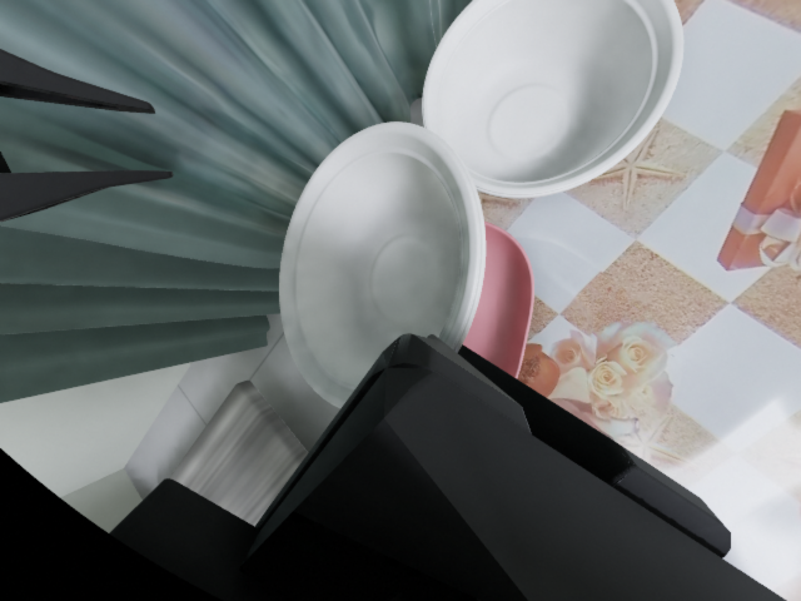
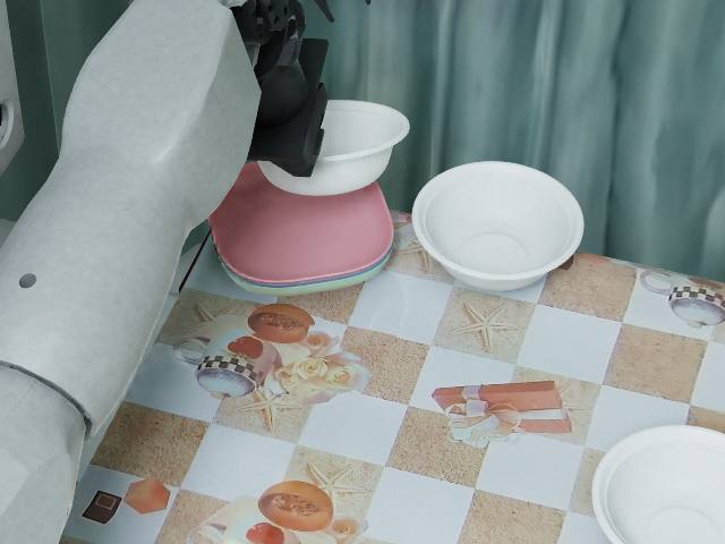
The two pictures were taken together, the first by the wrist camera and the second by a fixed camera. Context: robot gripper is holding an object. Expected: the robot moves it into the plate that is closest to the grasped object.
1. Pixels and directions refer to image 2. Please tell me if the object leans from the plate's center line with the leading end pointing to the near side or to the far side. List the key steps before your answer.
If it were straight, the object would be seen about 48° from end-on
It's seen about 69° from end-on
Its tail end leans 69 - 48 = 21° to the far side, so its leading end points to the near side
Answer: near side
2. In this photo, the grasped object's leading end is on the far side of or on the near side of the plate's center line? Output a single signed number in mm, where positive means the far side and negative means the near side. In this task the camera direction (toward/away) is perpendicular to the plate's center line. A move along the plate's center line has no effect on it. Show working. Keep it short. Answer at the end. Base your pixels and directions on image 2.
Image 2: leading end at (325, 179), plate at (299, 215)
Image 1: leading end at (403, 280), plate at (418, 315)
Let g be the gap along the axis, d the offset away from image 2's camera, and s the offset to the right in image 2
s ≈ 20.8 mm
In image 2 it looks 28.4 mm out along the axis: 0.73 g + 0.68 d - 0.01 s = 28.4
In image 1 it looks -23.2 mm across the axis (down is positive): -0.61 d - 0.79 s = -23.2
Solving: g = 28.9 mm, d = 11.1 mm
Answer: 11.1
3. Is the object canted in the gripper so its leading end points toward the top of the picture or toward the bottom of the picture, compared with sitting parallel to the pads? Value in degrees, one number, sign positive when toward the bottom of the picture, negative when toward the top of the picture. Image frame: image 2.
38
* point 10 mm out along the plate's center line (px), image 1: (414, 316)
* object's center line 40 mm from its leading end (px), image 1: (352, 269)
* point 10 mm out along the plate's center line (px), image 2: (299, 205)
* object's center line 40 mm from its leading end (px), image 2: (322, 132)
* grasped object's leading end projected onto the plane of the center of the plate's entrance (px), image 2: (324, 206)
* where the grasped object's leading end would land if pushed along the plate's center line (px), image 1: (415, 282)
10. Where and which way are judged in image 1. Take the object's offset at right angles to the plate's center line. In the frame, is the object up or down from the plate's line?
It's up from the line in the frame.
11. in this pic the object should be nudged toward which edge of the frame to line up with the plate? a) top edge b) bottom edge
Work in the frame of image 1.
b
